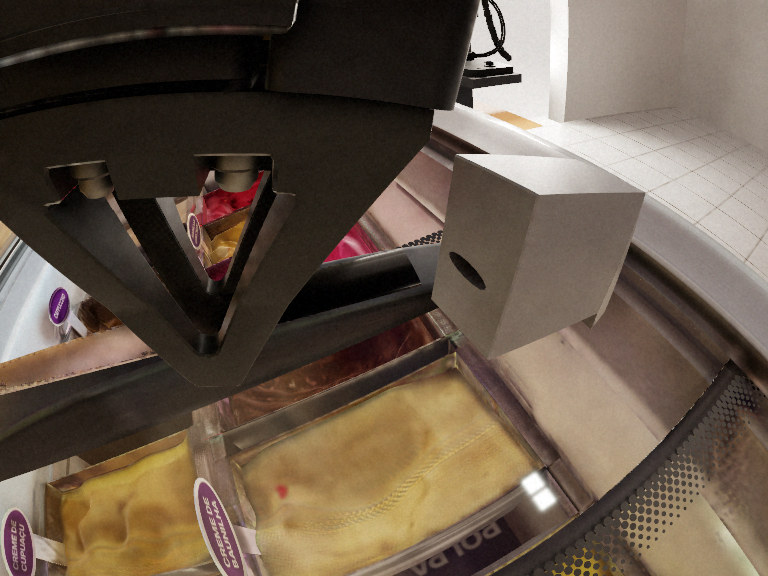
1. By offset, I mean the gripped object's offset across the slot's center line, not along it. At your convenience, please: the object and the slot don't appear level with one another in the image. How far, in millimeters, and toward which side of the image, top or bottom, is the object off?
Toward the top, 4.2 mm

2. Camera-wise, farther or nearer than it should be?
Nearer

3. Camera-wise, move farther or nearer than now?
Farther

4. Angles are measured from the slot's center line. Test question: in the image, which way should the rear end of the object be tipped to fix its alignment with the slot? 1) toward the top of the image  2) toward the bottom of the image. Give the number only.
1

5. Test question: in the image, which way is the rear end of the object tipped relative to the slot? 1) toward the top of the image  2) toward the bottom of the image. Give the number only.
2

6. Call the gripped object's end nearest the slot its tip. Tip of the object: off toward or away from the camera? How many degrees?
Toward, 15°
